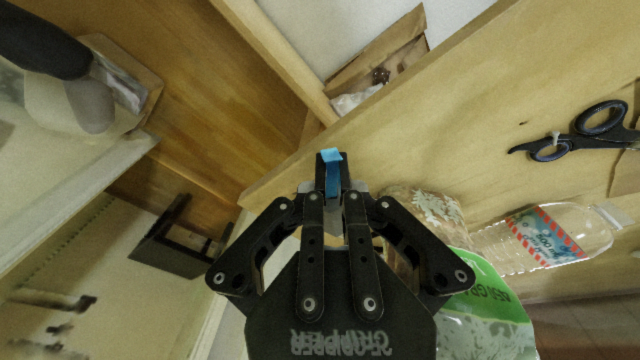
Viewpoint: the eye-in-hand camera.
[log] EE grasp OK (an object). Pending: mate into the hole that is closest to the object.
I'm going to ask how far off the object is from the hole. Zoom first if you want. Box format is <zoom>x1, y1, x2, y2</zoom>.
<zoom>270, 140, 370, 240</zoom>
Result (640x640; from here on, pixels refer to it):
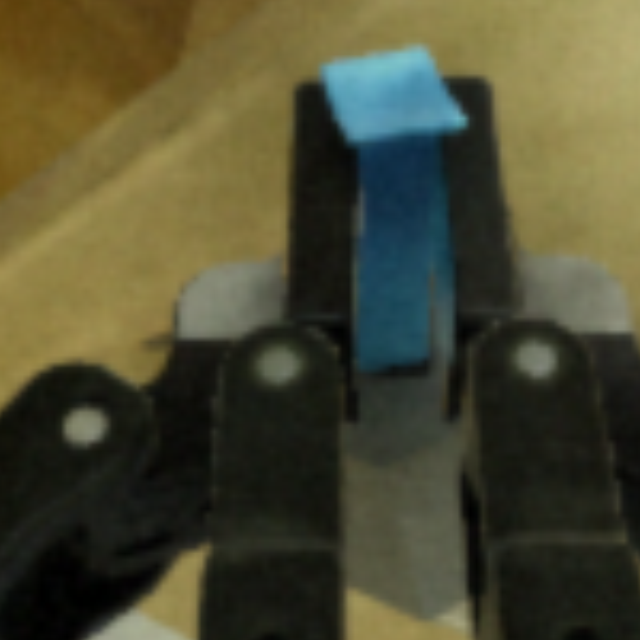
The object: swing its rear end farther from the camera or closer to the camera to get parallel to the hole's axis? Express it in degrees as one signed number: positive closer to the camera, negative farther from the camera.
-11
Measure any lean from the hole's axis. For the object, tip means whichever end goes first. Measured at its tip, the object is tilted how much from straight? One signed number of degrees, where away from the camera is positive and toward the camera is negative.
+11°
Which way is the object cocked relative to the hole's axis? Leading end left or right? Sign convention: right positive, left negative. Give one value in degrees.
-8
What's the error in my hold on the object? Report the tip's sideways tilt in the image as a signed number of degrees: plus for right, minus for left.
-8°
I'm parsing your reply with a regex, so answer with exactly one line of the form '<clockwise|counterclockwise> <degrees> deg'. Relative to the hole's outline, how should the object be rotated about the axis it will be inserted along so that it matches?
clockwise 14 deg
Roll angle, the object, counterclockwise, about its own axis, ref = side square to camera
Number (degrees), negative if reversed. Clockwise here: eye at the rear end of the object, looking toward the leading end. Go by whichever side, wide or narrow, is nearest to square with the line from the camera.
14
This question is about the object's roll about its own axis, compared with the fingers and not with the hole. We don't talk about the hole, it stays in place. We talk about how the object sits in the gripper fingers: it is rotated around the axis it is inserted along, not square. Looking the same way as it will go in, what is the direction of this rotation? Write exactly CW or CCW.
CCW
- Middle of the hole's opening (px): (386, 358)
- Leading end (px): (378, 347)
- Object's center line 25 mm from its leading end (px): (379, 245)
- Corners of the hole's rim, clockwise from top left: (344, 341), (431, 332), (431, 375), (341, 383)
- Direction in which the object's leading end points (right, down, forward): [0.03, 0.61, 0.79]
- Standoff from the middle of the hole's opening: 3 mm
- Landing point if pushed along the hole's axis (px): (382, 361)
